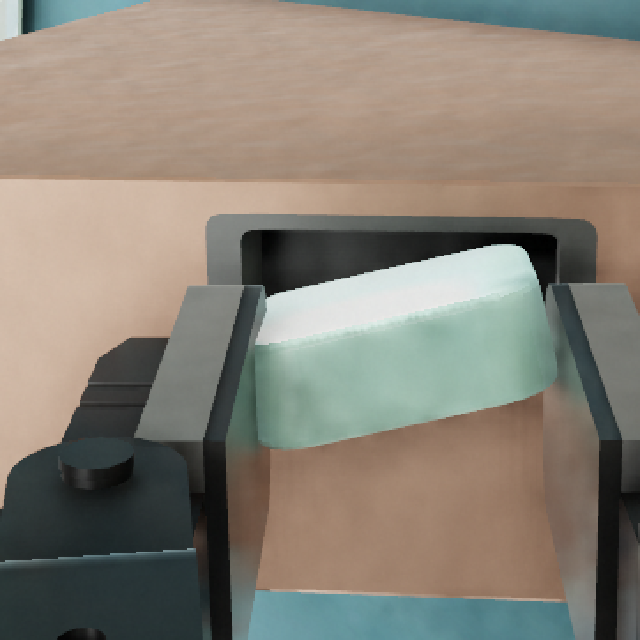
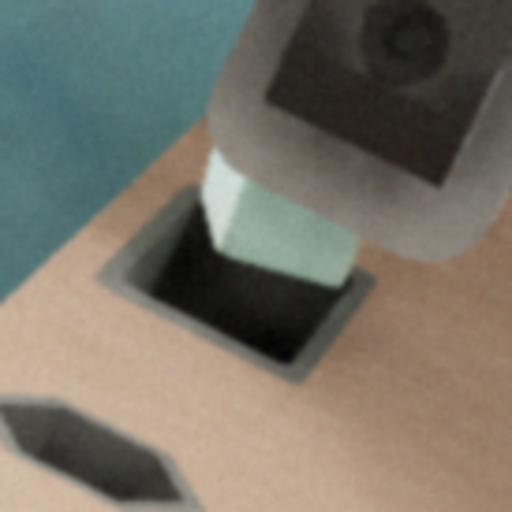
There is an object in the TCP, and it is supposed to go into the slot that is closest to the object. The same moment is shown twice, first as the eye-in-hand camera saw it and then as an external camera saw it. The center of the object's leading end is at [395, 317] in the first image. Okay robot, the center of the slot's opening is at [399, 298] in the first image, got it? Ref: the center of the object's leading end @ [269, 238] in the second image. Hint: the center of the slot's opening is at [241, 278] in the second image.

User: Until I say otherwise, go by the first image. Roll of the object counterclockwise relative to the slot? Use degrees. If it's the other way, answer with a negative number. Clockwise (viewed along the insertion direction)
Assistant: 13

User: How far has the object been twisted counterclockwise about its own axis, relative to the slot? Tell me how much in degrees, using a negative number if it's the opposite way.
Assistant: 13

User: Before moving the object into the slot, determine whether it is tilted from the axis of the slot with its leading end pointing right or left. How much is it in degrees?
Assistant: 2° left

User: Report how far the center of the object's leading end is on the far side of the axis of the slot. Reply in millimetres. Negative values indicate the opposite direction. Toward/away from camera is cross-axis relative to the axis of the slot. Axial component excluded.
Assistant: 0.6

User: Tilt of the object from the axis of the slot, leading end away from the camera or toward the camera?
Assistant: away

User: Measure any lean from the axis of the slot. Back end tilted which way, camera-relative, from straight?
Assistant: Toward the camera.
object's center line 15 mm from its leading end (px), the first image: [395, 351]
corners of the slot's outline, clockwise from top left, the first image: [240, 228], [560, 233], [557, 368], [244, 361]
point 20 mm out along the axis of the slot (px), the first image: [384, 378]
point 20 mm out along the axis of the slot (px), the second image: [357, 48]
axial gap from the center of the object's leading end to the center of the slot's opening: 3.8 mm
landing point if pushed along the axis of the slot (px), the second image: [248, 282]
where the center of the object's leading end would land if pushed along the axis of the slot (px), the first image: [398, 303]

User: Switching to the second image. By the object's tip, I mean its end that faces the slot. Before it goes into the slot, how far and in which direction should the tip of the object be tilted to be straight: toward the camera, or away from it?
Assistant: 4° away from the camera

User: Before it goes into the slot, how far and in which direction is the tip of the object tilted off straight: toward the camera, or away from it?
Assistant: 4° toward the camera
